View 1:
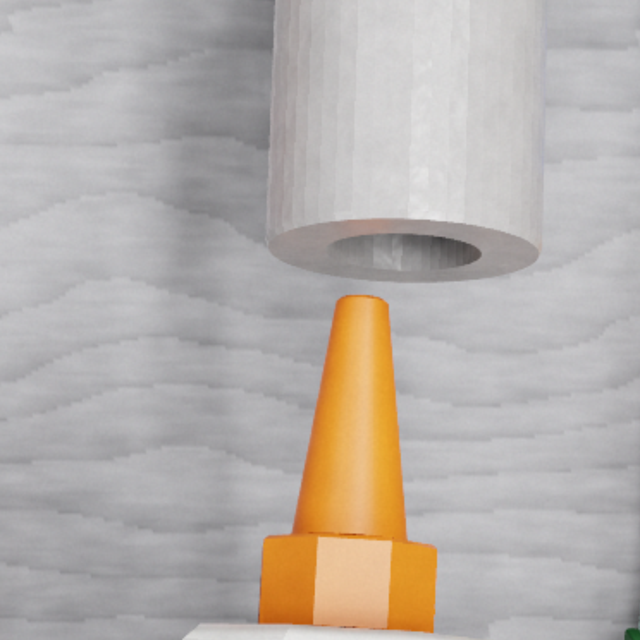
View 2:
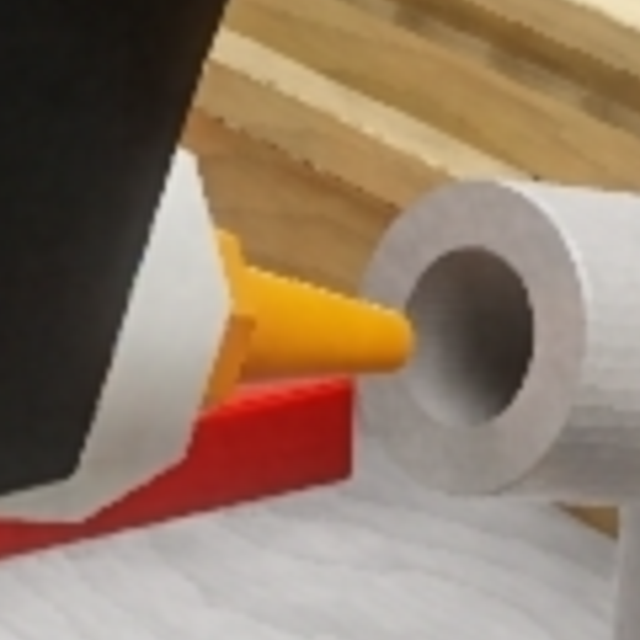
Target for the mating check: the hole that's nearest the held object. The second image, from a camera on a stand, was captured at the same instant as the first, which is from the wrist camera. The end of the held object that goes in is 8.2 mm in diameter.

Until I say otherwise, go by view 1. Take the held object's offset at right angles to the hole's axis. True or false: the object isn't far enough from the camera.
False
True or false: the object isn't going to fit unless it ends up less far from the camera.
True
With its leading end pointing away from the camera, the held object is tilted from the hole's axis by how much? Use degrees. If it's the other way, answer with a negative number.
1
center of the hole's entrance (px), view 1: (403, 252)
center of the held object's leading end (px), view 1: (362, 299)
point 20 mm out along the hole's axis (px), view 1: (395, 511)
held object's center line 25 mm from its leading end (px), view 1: (344, 621)
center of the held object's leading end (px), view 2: (393, 343)
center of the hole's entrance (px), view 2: (466, 337)
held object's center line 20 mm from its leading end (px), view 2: (170, 320)
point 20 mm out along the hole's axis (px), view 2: (251, 319)
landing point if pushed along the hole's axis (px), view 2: (428, 346)
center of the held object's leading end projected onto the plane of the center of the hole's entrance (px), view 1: (363, 256)
